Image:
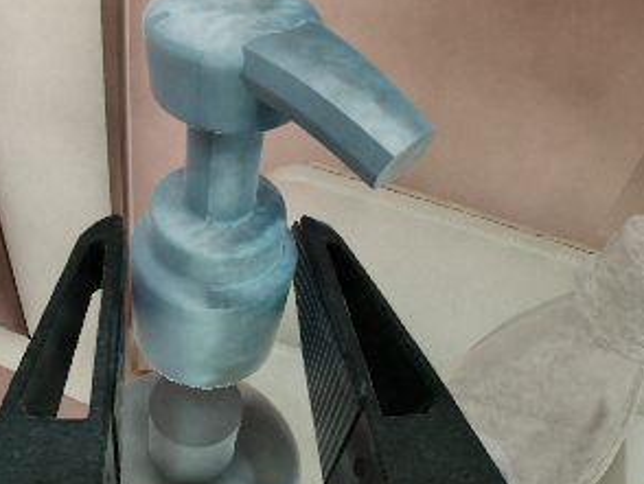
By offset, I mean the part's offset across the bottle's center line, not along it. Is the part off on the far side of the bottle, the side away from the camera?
Yes
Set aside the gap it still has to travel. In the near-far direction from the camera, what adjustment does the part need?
Move it nearer the camera.
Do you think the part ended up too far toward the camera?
No
